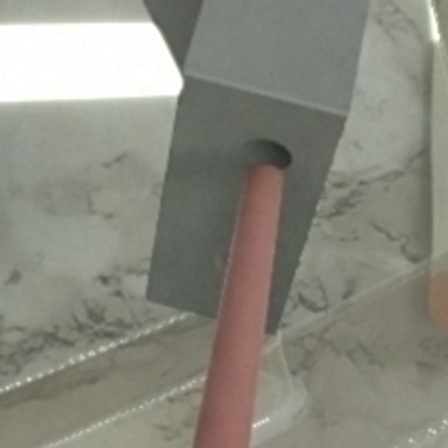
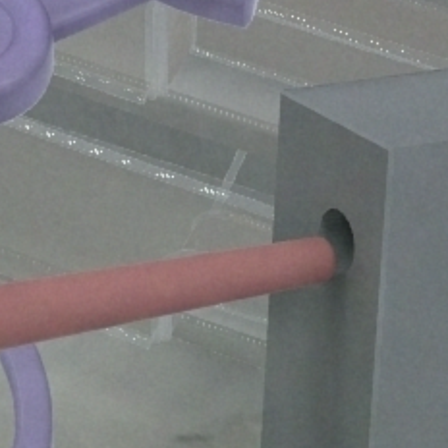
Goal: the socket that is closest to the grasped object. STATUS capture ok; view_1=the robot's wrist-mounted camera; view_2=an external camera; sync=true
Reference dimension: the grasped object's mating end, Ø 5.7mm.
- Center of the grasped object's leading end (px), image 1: (265, 170)
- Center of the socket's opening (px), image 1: (266, 154)
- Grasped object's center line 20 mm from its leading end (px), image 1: (241, 317)
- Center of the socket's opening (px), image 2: (336, 241)
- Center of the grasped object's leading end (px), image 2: (326, 258)
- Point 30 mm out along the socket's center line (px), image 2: (76, 281)
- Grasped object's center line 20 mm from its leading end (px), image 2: (161, 287)
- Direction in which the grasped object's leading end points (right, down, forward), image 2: [0.85, -0.16, 0.50]
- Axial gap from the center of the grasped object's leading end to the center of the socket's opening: 1 mm
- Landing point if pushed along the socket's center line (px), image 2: (337, 256)
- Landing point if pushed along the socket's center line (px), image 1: (267, 161)

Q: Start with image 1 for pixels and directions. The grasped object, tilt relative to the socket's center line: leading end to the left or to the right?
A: Left

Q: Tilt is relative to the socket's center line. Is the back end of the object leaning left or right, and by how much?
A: Right, 3°

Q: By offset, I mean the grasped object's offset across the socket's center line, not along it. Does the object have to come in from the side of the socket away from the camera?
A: Yes

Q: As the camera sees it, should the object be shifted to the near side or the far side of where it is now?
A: the near side

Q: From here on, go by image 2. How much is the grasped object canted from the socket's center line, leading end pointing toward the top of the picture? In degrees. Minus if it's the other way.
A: 1

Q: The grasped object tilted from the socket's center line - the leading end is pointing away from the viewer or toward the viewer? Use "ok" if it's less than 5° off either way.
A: ok

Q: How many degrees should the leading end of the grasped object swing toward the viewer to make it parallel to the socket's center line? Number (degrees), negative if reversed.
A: 3
